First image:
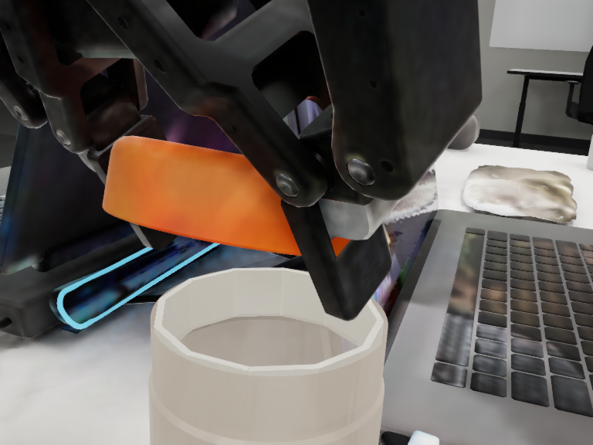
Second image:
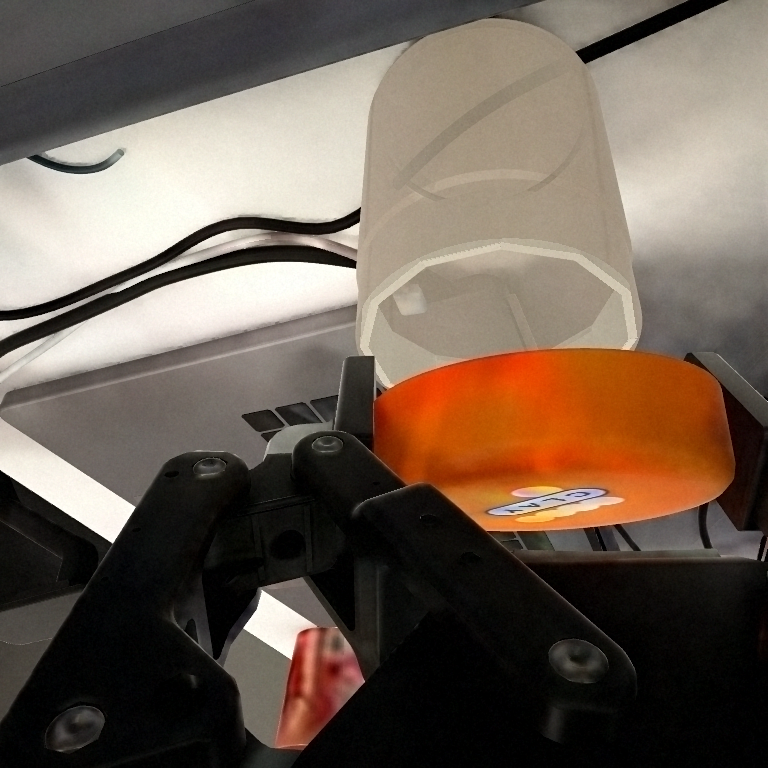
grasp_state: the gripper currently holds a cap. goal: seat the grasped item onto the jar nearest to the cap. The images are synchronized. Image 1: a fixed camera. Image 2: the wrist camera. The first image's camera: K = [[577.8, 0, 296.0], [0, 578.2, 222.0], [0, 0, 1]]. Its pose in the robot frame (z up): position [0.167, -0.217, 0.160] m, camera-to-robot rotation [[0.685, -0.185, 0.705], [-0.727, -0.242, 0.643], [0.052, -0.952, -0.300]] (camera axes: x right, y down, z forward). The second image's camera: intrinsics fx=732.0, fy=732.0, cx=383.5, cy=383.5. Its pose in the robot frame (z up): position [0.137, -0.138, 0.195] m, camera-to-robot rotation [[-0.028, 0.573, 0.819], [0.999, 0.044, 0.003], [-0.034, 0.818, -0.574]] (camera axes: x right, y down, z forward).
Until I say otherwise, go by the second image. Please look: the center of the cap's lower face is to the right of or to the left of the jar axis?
right
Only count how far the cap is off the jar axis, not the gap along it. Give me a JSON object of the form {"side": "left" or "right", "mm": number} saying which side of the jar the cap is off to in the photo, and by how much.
{"side": "right", "mm": 7.7}
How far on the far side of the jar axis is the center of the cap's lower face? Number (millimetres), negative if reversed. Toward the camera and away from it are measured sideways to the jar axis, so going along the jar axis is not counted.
-4.9
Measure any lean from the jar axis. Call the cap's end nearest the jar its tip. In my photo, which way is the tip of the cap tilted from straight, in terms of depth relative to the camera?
Toward the camera
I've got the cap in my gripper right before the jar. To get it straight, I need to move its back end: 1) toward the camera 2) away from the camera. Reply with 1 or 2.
1
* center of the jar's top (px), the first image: [269, 309]
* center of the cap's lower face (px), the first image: [239, 228]
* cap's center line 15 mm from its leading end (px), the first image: [248, 174]
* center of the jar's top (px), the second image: [495, 342]
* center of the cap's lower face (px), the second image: [536, 414]
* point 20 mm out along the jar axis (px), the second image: [500, 413]
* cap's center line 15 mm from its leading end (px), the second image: [543, 484]
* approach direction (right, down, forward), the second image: [0.03, -0.82, 0.57]
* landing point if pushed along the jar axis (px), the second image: [527, 326]
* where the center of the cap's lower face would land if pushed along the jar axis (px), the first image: [237, 308]
